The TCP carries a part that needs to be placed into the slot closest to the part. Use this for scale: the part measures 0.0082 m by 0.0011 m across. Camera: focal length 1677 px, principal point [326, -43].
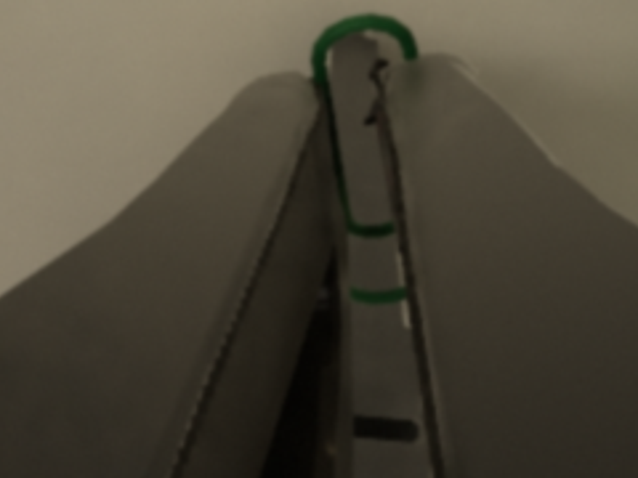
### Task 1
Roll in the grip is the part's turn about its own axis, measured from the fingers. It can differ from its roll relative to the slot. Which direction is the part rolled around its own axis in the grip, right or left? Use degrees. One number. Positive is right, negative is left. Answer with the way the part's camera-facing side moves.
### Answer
6

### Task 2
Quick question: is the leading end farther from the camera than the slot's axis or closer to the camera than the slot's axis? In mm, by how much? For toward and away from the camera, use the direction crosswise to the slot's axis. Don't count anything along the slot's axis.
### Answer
1.8 mm farther

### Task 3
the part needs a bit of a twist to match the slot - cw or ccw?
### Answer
cw

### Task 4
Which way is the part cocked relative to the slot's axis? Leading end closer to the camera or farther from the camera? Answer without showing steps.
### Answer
farther

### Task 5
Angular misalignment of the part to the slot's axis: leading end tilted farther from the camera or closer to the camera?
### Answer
farther

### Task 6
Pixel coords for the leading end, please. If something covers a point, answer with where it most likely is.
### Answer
[390, 300]

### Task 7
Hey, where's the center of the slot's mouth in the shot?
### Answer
[361, 426]

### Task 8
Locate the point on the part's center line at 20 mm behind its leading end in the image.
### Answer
[366, 133]

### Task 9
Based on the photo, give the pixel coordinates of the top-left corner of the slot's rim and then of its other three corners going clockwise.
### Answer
[303, 410], [418, 420], [419, 443], [303, 433]

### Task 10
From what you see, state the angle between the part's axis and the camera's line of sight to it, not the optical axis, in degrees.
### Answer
34

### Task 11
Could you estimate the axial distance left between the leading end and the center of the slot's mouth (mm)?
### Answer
12.7

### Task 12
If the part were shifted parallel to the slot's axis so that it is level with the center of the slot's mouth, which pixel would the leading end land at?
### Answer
[366, 409]

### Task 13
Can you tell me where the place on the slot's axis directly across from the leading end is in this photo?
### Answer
[385, 317]

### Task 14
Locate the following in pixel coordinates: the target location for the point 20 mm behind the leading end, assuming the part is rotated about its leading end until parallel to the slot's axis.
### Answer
[433, 102]
